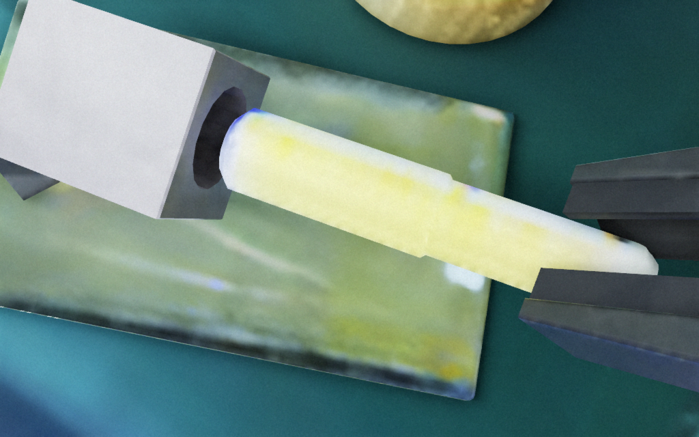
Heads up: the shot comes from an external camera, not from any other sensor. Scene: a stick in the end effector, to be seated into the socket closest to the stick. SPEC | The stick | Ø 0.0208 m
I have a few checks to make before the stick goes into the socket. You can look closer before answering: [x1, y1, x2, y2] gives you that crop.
[130, 0, 510, 380]
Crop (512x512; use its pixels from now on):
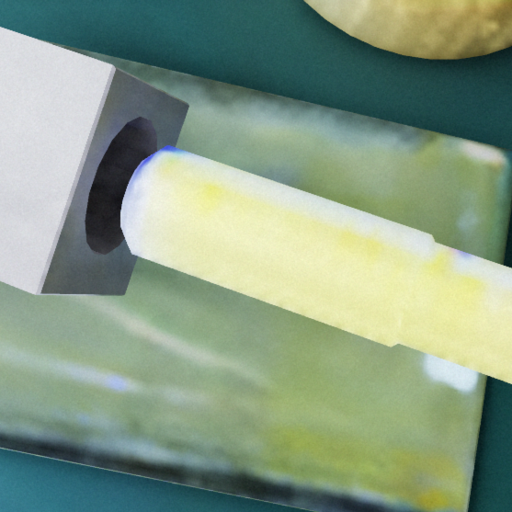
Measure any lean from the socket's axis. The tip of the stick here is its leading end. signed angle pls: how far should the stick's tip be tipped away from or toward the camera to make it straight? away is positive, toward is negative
+2.8°
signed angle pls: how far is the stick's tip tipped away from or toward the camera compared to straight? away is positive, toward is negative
-2.8°
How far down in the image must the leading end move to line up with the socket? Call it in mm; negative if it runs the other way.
0
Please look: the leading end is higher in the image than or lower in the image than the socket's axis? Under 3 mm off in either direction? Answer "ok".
ok
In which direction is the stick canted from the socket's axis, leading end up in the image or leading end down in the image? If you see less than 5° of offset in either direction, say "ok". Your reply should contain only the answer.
ok
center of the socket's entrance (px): [122, 186]
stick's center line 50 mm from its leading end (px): [394, 284]
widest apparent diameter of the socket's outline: 145 px
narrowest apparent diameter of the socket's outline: 56 px
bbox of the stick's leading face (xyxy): [116, 149, 159, 240]
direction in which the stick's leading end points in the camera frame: [-0.93, -0.33, 0.17]
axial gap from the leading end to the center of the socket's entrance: 3 mm
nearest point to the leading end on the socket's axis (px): [139, 192]
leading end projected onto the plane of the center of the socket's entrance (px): [122, 189]
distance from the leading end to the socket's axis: 1 mm
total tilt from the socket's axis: 2.9°
